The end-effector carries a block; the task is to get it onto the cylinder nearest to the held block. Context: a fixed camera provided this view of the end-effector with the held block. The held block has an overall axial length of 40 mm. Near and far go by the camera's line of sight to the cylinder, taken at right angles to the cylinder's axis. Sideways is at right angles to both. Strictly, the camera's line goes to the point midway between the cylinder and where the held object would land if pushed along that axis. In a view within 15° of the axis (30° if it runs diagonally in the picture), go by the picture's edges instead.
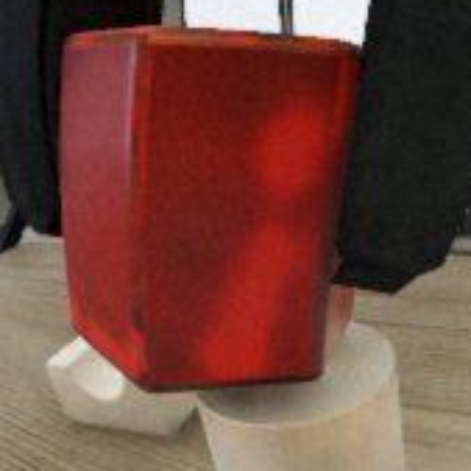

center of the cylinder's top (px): (292, 361)
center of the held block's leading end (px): (214, 327)
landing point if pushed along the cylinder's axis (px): (220, 353)
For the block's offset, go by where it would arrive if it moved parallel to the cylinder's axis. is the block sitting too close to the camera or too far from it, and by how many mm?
too far from the camera, 6.9 mm
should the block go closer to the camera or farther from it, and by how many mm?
closer to the camera, 6.9 mm
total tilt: 11°
